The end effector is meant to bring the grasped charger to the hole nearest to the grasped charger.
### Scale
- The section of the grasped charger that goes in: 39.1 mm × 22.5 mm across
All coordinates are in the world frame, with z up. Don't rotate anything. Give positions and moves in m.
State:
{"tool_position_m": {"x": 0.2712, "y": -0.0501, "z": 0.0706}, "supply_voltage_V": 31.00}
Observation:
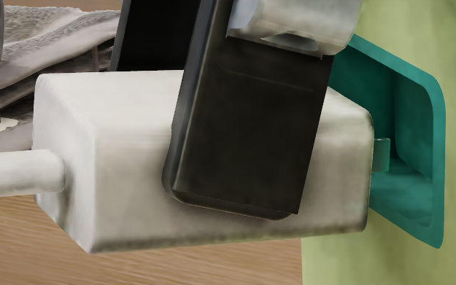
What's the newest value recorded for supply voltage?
31.00 V
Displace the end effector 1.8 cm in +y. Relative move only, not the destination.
{"x": 0.0000, "y": 0.0180, "z": 0.0000}
